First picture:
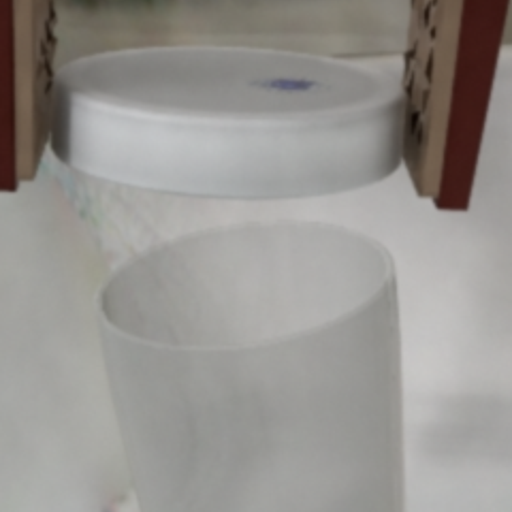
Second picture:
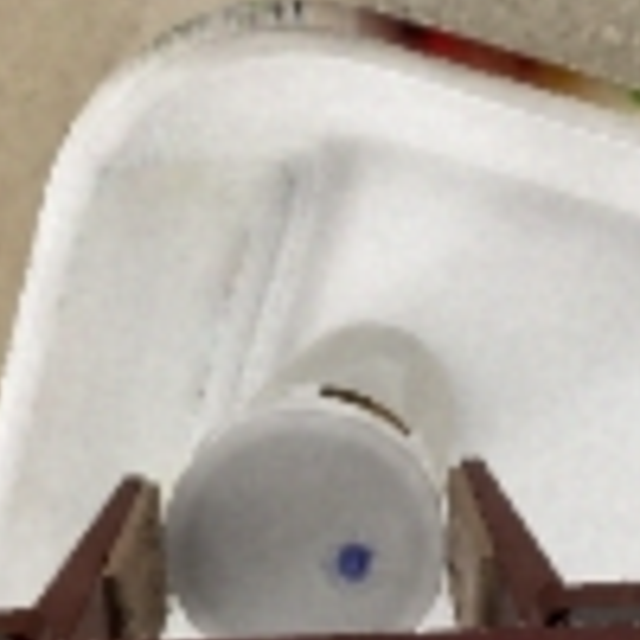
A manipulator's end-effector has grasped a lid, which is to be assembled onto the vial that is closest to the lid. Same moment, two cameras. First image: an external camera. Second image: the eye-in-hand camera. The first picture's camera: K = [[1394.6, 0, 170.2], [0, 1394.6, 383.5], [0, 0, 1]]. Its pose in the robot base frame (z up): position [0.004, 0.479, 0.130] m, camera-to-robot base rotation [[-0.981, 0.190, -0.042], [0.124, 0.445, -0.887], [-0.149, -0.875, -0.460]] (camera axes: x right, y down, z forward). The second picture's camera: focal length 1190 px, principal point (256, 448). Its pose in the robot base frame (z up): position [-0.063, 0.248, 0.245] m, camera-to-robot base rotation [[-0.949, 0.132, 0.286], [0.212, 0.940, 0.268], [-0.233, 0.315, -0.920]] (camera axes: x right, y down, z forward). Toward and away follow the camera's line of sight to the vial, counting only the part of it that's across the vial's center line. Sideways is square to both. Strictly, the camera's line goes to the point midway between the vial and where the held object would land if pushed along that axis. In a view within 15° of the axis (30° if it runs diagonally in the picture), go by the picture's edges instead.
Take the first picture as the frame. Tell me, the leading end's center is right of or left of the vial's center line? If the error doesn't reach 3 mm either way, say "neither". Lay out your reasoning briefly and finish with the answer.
Leading end at (225, 150), vial at (242, 278)
Gap along the axis ≈ 17.5 mm
Pushed straight on, it lands at (243, 277)
Its miss has a component of 1.0 px right
Scale that way ≈ 7.66 px/mm
Offset = 1.0 / 7.66 = 0.1 mm
Answer: neither
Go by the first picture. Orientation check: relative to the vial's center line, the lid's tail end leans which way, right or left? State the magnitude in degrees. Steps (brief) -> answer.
Leading end at (225, 150)
10 mm back along its center line: (229, 69)
If it were straight, that would be at (214, 72)
The difference has a component of 15.0 px right
At about 8.23 px/mm, that's 15.0 / 8.23 = 1.8 mm
Its tail end leans asin(1.8 / 10) = 10° that way, so its leading end points left
Answer: 10° right
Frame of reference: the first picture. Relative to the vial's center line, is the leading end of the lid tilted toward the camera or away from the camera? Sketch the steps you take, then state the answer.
If it were straight, the lid would be seen about 72° from end-on
It's seen about 76° from end-on
Its tail end leans 76 - 72 = 4° away from the camera, so its leading end points toward the camera
Answer: Toward
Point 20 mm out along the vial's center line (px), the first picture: (221, 131)
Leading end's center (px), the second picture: (304, 530)
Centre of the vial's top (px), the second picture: (324, 492)
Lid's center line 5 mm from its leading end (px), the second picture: (304, 540)
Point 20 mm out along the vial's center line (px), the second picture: (300, 537)
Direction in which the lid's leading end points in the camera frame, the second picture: [0.06, -0.25, 0.97]
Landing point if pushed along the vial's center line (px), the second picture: (324, 491)
